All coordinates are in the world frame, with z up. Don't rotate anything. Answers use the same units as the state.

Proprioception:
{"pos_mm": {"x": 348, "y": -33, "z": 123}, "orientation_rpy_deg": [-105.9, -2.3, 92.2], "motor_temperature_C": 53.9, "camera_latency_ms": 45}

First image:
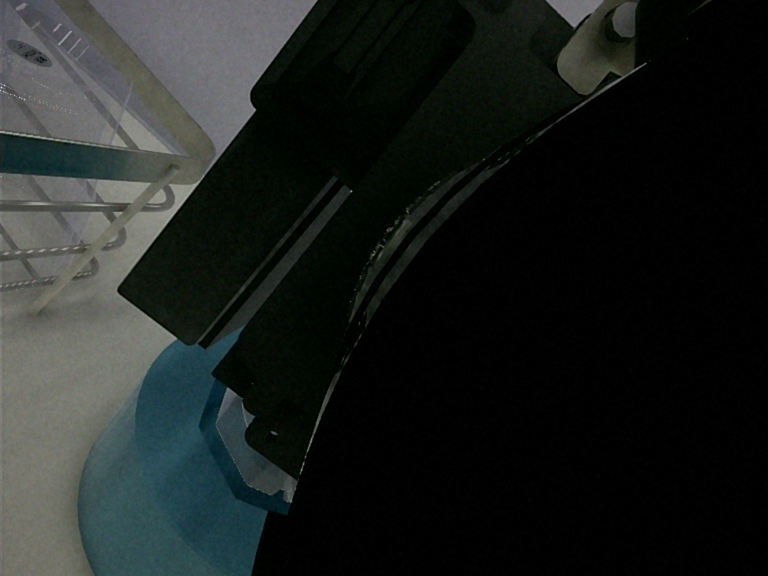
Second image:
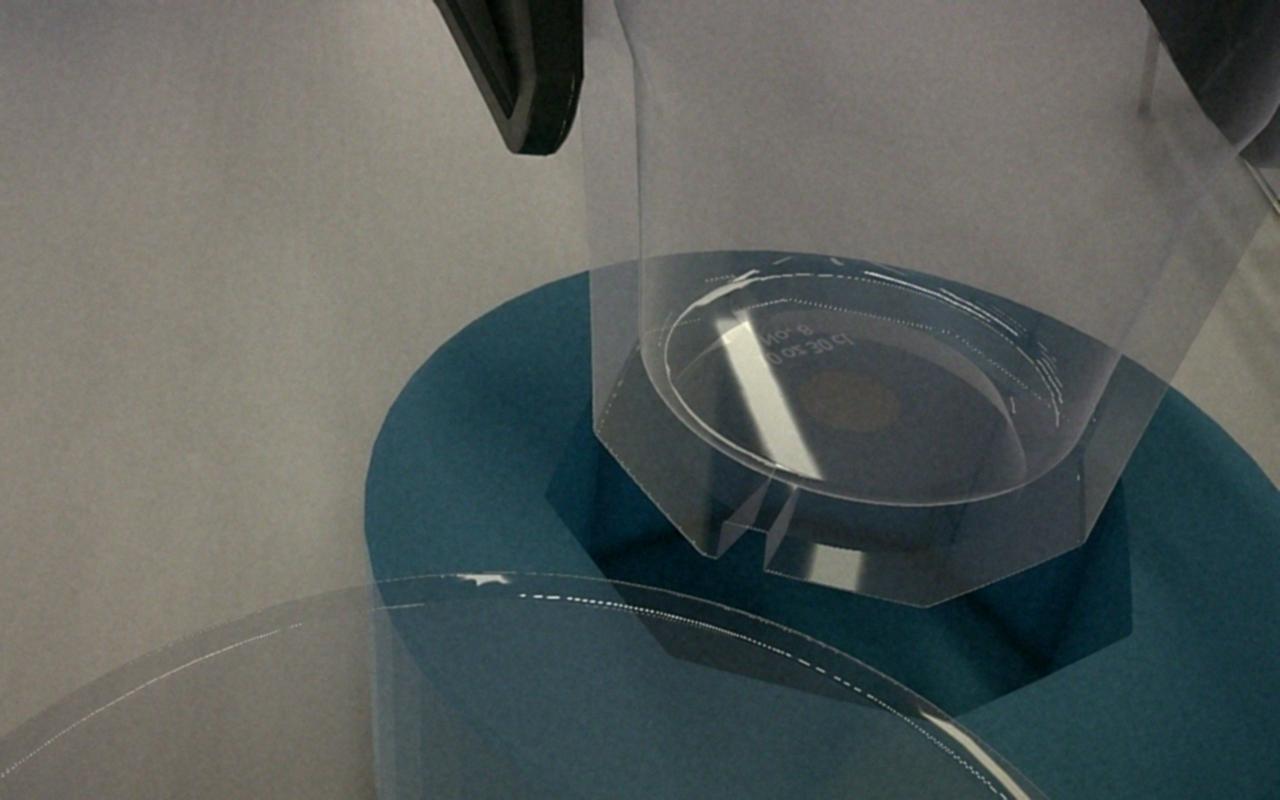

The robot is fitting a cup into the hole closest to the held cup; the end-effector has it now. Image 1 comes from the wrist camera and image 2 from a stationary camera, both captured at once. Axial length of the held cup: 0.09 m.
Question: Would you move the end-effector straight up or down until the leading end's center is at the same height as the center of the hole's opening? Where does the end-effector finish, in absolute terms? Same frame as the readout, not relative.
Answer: {"x": 348, "y": -33, "z": 117}

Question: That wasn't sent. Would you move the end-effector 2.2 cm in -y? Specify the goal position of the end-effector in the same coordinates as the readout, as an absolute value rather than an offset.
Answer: {"x": 348, "y": -55, "z": 123}
